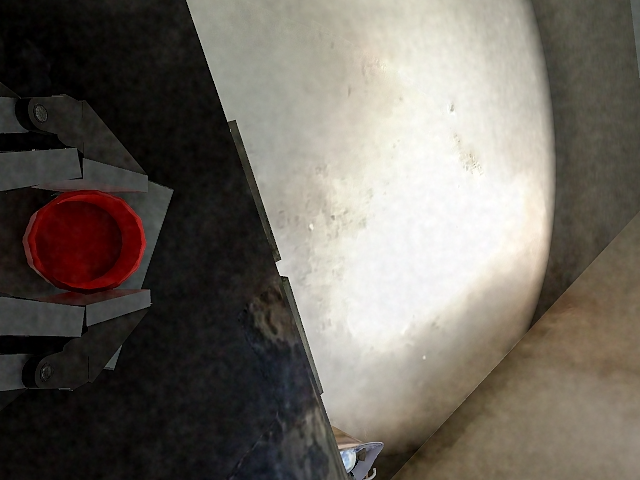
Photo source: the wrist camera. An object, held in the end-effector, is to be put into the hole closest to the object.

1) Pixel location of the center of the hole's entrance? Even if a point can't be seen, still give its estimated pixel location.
[81, 235]
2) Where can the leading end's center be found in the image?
[78, 242]
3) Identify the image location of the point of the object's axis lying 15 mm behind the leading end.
[85, 242]
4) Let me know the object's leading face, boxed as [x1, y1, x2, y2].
[22, 196, 126, 288]
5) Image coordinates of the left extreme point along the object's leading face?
[21, 242]
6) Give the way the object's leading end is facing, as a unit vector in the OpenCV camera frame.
[-0.62, 0.01, 0.79]
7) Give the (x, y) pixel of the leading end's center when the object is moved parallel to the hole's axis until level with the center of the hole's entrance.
[76, 242]
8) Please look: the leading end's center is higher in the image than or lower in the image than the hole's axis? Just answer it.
lower
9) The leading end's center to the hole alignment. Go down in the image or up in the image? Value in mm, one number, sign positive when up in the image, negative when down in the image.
2.7
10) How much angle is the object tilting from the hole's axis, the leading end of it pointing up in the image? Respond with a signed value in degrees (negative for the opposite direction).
0
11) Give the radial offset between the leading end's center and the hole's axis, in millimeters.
3.2
